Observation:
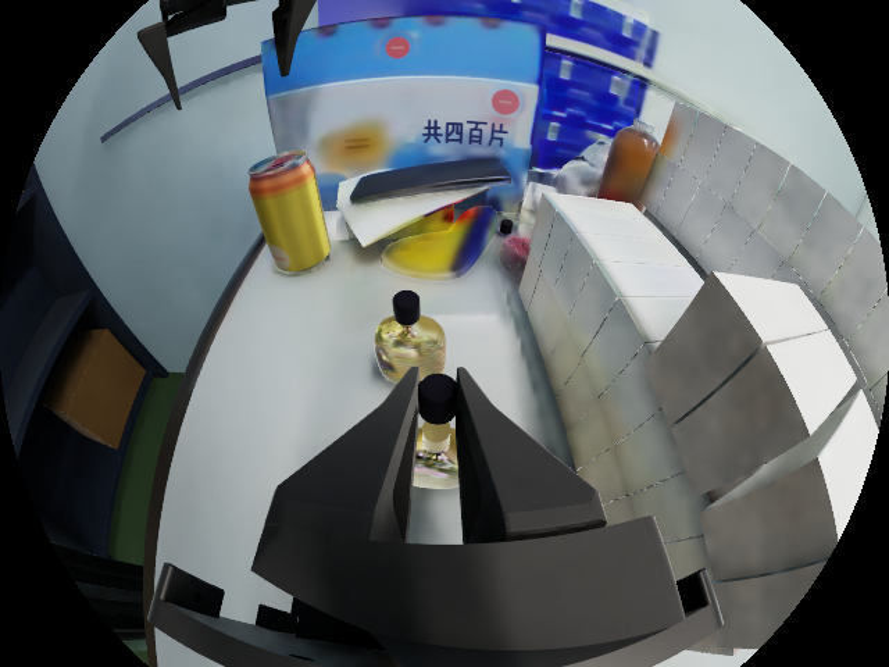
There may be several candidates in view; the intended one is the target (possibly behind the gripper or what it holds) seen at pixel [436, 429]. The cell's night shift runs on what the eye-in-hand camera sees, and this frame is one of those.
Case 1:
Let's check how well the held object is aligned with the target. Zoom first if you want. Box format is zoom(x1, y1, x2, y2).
zoom(390, 330, 530, 470)
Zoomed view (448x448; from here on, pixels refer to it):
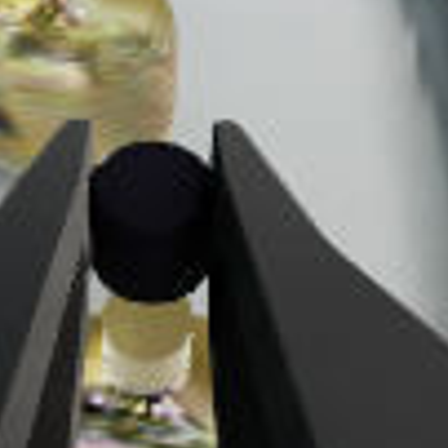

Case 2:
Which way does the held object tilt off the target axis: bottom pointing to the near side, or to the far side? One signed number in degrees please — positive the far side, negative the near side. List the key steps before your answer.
If it were straight, the held object would be seen about 25° from end-on
It's seen about 36° from end-on
Its rear end leans 36 - 25 = 11° to the far side, so its bottom points to the near side
Answer: -11

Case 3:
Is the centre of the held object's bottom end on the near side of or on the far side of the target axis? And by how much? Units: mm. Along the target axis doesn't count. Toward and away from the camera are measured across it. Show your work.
Bottom at [151, 256], target at [147, 318]
Gap along the axis ≈ 5.3 mm
Pushed straight on, it lands at [150, 273]
Its miss has a component of 45.0 px to the far side
Scale that way ≈ 7.2 px/mm
Offset = 45.0 / 7.2 = 6.2 mm
Answer: 6.2 mm to the far side
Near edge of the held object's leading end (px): [150, 307]
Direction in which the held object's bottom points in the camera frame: [-0.03, 0.77, 0.64]
